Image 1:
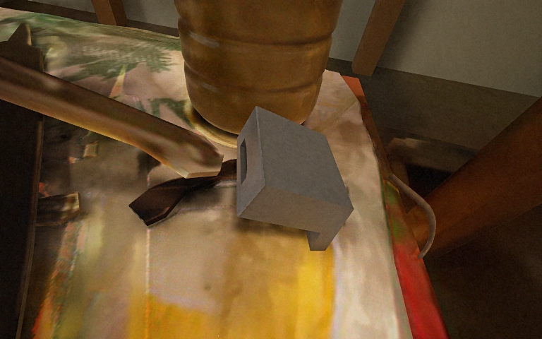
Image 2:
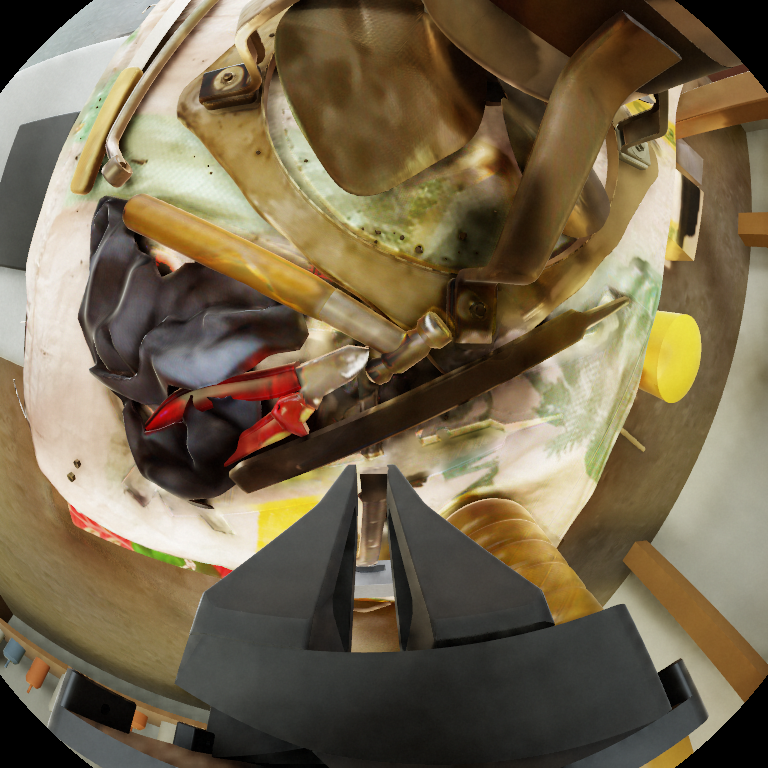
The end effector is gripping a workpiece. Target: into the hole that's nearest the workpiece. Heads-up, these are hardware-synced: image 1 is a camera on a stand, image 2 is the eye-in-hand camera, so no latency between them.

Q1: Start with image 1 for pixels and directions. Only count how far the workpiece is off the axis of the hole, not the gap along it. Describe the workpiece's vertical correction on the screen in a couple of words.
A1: Move it up
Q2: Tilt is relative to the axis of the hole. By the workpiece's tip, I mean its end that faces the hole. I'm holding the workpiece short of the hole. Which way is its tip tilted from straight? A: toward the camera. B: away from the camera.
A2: B
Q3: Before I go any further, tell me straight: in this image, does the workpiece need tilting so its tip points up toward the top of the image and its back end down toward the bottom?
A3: Yes
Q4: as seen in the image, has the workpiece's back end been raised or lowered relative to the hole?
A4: it's been raised.
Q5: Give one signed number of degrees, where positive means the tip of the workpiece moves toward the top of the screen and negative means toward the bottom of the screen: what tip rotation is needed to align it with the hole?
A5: 3
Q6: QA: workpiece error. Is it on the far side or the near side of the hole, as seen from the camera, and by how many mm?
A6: Near side, 3.2 mm
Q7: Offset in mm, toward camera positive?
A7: 3.2 mm
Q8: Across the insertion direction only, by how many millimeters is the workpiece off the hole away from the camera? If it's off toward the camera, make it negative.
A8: -3.2 mm
